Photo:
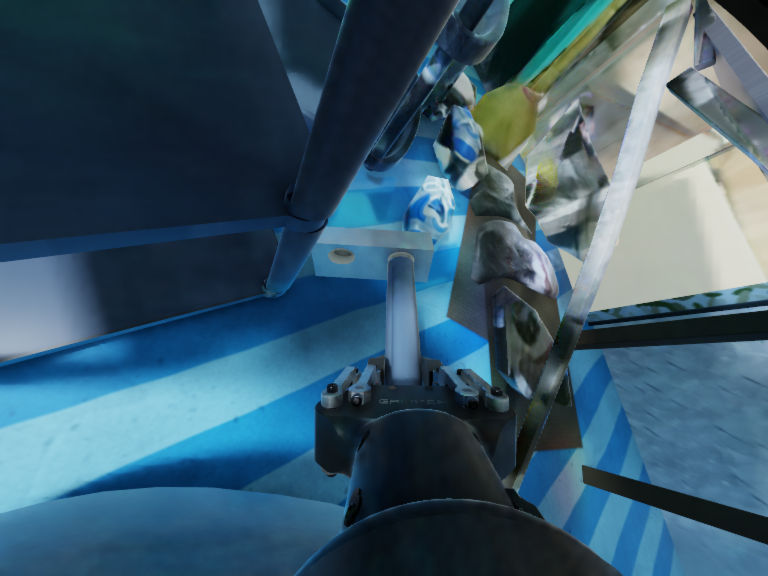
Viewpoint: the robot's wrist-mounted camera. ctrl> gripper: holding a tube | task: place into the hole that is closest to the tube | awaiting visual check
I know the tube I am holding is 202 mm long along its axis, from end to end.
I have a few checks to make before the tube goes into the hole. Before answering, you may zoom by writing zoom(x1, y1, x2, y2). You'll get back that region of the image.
zoom(350, 250, 450, 350)
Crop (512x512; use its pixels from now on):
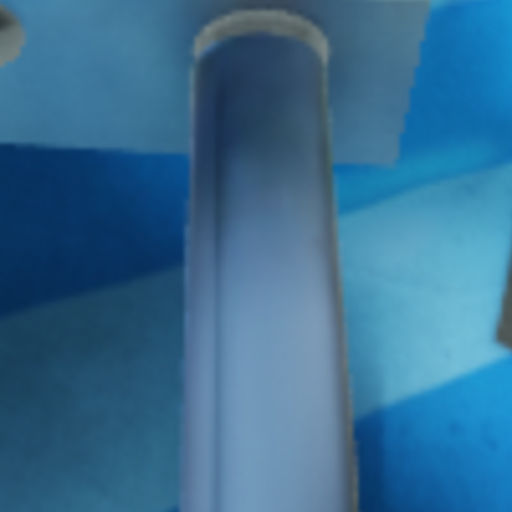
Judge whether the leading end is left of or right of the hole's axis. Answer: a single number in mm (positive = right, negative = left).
-0.6
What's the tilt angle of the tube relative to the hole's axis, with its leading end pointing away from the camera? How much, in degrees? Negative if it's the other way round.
-4.2
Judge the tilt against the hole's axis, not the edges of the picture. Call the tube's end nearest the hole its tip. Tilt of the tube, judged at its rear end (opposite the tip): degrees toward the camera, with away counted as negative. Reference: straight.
-4.2°
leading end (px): [258, 69]
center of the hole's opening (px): [260, 51]
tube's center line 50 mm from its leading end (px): [262, 215]
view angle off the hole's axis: 35.2°
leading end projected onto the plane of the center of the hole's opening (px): [258, 50]
